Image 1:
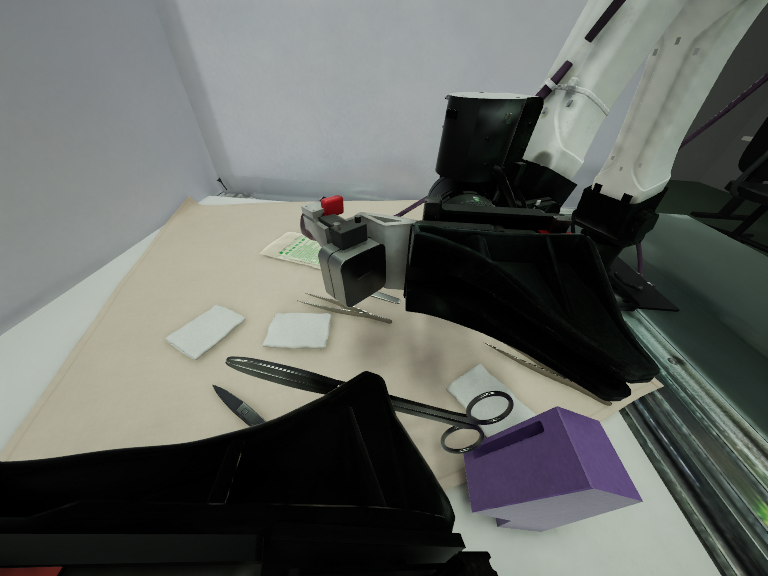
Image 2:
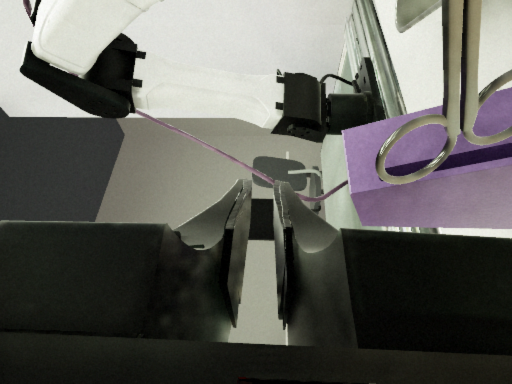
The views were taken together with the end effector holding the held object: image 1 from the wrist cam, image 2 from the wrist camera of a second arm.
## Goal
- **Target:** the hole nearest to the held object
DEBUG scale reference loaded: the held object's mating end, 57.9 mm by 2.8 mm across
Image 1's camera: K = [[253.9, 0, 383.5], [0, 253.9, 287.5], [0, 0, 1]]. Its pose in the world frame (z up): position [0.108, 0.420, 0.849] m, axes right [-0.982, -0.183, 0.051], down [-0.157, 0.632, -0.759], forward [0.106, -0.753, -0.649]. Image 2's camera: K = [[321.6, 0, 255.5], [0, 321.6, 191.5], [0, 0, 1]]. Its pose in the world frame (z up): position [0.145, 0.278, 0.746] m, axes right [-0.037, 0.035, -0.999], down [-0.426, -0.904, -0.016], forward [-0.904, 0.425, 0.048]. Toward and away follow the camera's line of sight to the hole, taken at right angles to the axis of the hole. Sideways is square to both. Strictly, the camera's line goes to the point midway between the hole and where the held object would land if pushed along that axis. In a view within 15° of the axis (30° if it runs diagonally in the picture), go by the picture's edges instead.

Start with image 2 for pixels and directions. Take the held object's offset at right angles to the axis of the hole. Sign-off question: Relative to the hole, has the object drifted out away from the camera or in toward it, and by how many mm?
In toward the camera, 5.4 mm
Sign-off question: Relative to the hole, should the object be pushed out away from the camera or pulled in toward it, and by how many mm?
Out away from the camera, 5.4 mm
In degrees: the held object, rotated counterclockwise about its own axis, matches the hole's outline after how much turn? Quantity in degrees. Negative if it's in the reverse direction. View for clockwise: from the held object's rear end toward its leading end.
-18
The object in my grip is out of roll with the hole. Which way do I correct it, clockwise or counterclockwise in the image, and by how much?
Clockwise, by 18°.
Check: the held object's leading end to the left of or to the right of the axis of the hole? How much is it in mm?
0.5 mm left
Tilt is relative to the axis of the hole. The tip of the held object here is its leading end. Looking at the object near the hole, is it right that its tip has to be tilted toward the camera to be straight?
No
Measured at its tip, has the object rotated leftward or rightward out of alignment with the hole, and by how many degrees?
Rightward, 3°
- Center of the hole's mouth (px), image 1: (504, 441)
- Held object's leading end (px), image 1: (493, 429)
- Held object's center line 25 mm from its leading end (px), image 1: (462, 421)
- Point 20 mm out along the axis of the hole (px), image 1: (478, 434)
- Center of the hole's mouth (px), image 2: (460, 159)
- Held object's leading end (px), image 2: (459, 158)
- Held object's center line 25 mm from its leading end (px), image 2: (460, 109)
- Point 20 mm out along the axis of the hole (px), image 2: (465, 126)
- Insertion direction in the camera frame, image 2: [0.42, 0.49, 0.76]
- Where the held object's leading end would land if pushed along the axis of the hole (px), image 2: (457, 171)
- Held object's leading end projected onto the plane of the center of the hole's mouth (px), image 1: (504, 432)
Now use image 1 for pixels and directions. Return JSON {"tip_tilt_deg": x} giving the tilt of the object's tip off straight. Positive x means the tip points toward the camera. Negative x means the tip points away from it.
{"tip_tilt_deg": -3}
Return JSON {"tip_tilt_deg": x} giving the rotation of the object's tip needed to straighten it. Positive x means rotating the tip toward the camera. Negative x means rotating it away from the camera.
{"tip_tilt_deg": 3}
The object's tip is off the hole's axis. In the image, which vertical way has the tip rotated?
Up
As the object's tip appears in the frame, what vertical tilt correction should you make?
Tip tilted down
